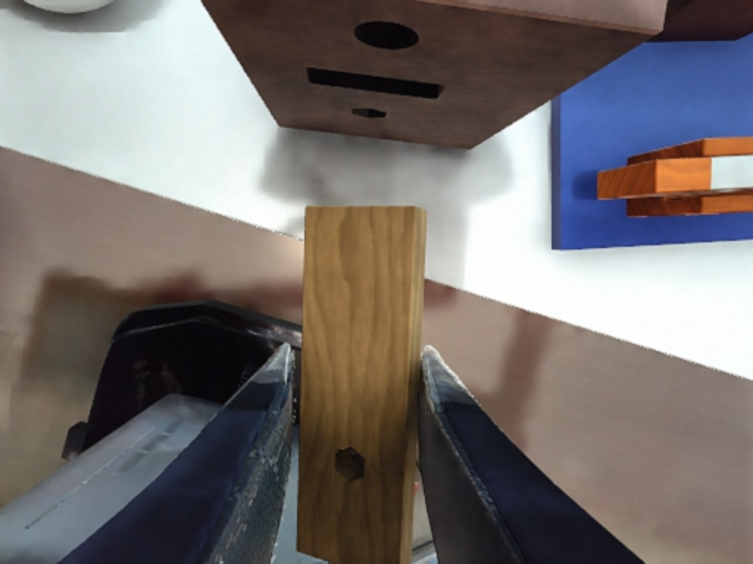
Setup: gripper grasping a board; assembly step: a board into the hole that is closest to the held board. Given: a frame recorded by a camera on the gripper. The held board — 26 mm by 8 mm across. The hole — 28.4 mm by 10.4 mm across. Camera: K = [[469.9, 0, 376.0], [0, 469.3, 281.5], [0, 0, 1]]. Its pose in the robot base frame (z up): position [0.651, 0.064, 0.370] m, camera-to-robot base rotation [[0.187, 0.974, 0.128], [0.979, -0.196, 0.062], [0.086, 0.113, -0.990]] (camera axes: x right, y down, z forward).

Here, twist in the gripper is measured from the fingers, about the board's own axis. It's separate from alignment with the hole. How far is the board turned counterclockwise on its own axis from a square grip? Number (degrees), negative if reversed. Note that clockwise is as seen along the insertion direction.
26.5
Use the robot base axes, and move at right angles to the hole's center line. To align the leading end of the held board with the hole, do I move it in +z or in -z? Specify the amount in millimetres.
0.3 mm +z
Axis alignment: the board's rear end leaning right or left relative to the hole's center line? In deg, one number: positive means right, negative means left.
3.6
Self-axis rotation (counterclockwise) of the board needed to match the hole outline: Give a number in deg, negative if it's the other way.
-27.2
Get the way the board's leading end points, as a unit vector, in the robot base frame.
[-0.97, 0.23, -0.04]
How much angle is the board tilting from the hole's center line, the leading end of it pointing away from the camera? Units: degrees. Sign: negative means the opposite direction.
2.1
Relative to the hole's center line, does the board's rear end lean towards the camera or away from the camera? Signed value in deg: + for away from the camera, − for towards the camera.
-2.1
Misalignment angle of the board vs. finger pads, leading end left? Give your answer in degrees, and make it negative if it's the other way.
-0.2
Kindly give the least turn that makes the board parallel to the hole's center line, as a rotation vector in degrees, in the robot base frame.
[1, 2, -4]
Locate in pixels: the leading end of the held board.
(365, 207)
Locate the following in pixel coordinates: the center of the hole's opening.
(375, 84)
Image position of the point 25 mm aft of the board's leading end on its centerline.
(361, 321)
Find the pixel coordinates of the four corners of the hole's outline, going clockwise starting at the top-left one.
(305, 67), (446, 85), (436, 99), (309, 83)
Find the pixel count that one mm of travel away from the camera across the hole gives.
1.5
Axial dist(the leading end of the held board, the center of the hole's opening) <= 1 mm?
no
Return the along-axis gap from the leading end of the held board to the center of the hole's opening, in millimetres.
25.7
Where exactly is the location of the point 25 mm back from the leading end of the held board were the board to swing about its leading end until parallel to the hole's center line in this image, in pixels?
(354, 319)
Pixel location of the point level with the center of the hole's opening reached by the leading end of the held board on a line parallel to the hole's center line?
(377, 85)
